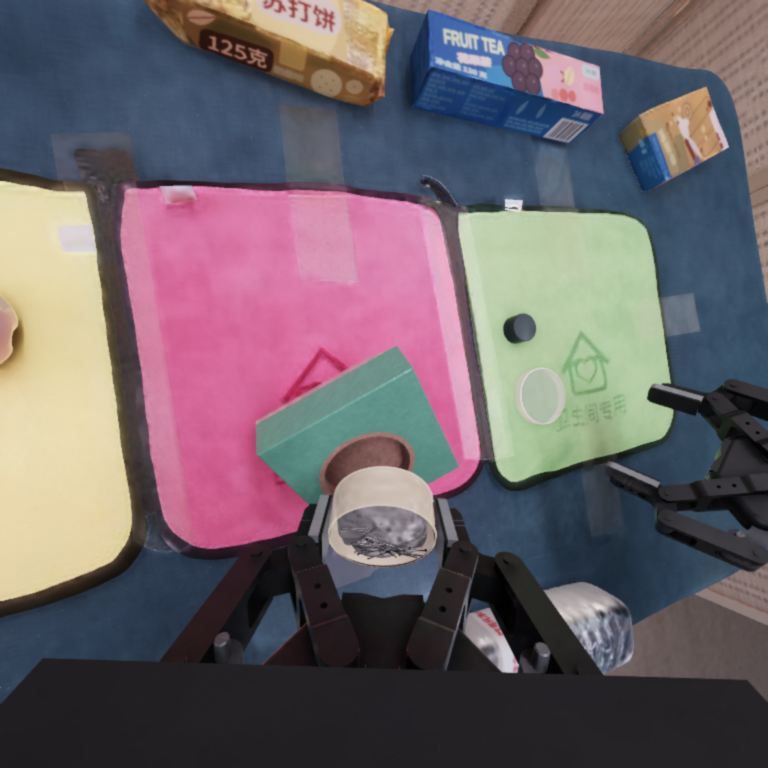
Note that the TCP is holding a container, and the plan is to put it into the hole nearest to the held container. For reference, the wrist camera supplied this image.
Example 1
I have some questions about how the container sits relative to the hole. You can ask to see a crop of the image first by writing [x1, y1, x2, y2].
[280, 350, 530, 600]
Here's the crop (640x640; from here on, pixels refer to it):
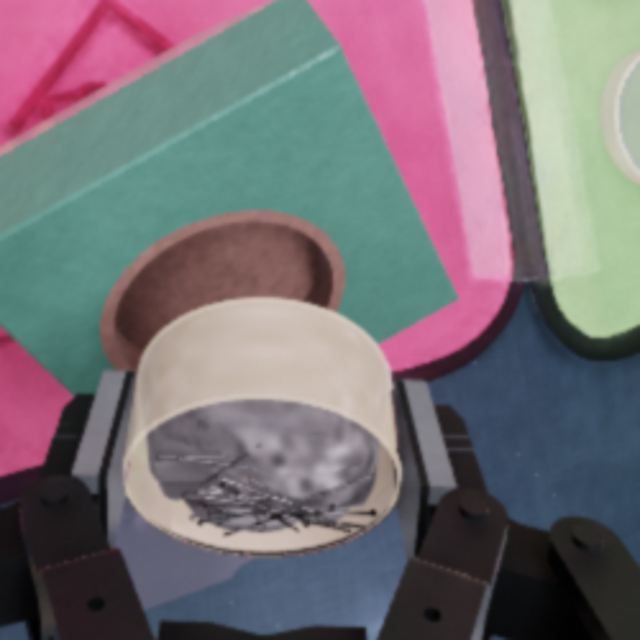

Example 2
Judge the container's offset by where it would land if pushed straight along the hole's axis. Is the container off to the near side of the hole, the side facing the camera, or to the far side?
near

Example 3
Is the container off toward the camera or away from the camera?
toward the camera

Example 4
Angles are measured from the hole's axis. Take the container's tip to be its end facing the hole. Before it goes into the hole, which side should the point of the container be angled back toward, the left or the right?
It should be angled back toward the left.

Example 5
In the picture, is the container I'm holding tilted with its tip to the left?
No
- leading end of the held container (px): (264, 383)
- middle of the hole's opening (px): (227, 309)
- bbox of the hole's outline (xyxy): [114, 221, 332, 388]
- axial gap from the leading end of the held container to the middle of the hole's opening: 34 mm
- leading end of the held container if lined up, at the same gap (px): (265, 412)
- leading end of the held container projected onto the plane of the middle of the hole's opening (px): (225, 281)
